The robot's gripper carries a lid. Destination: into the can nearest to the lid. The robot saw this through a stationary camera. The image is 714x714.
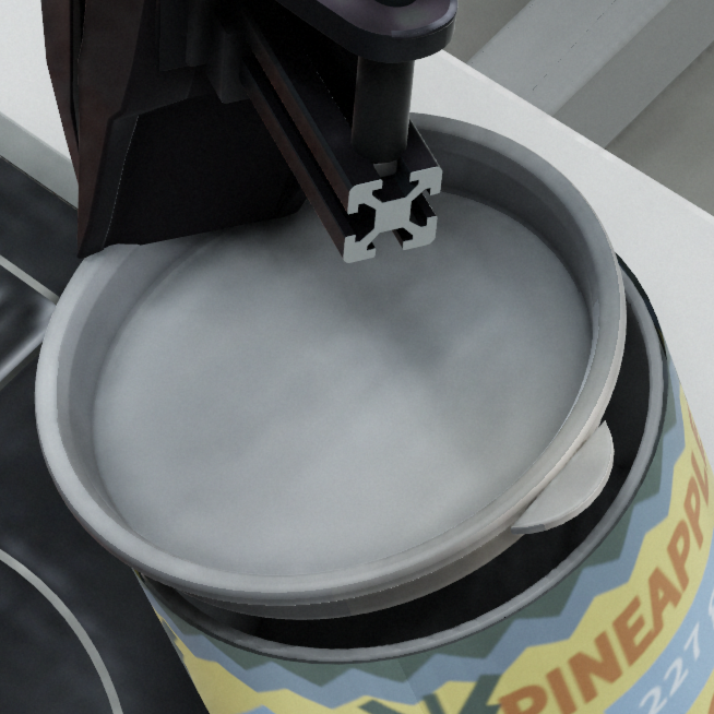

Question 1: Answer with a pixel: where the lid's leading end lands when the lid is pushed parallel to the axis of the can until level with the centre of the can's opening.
(352, 411)
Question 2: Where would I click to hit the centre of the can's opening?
(381, 416)
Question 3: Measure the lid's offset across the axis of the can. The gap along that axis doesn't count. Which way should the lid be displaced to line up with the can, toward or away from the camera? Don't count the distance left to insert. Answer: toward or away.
toward
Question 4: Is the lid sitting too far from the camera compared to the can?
Yes
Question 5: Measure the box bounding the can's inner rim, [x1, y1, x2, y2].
[122, 199, 647, 648]
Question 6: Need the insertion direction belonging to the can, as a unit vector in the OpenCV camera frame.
[0.28, 0.58, 0.76]
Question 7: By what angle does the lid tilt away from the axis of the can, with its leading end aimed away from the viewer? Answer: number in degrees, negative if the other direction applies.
-1
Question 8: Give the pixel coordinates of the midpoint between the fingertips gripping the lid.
(201, 200)
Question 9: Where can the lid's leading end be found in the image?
(345, 397)
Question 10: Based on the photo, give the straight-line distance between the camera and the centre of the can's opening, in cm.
52.8 cm
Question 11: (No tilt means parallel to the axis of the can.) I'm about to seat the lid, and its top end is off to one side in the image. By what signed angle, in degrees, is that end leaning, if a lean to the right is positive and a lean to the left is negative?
2°
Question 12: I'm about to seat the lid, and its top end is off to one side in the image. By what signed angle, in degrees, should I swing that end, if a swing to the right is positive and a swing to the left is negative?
-2°
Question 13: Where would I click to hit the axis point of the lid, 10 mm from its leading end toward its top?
(323, 342)
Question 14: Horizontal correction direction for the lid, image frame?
right
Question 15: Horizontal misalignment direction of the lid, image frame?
left
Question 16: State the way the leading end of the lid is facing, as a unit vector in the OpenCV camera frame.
[0.26, 0.60, 0.76]
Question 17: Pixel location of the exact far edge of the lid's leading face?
(264, 215)
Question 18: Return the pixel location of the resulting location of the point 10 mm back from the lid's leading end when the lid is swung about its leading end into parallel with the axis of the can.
(321, 344)
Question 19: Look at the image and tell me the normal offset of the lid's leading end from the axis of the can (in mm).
3.5 mm
